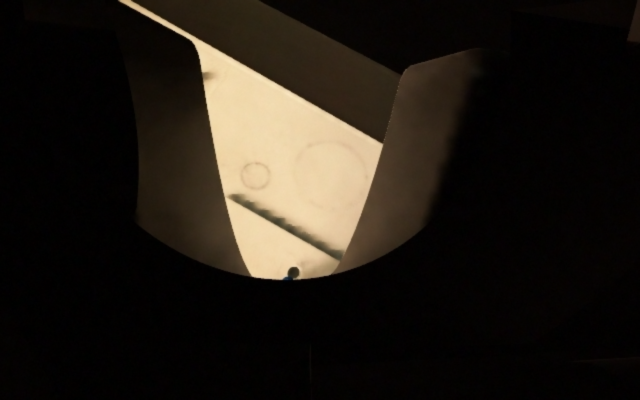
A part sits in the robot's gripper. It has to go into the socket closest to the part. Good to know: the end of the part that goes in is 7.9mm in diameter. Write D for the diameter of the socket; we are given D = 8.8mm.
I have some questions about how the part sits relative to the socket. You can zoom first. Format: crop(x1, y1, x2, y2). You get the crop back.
crop(240, 230, 340, 330)
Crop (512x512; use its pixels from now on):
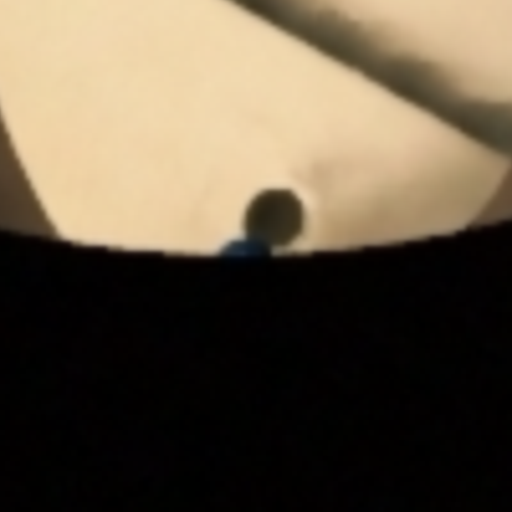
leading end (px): (243, 269)
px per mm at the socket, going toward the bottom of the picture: 7.9
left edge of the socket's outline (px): (243, 222)

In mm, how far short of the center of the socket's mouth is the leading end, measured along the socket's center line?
Unclear when looking along the axis: roughly 12 to 30 mm. A side view would settle it.
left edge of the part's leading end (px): (209, 270)

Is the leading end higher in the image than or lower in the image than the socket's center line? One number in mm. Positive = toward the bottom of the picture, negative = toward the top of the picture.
4.5
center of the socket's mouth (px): (277, 222)
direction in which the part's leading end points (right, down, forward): [-0.16, 0.01, 0.99]
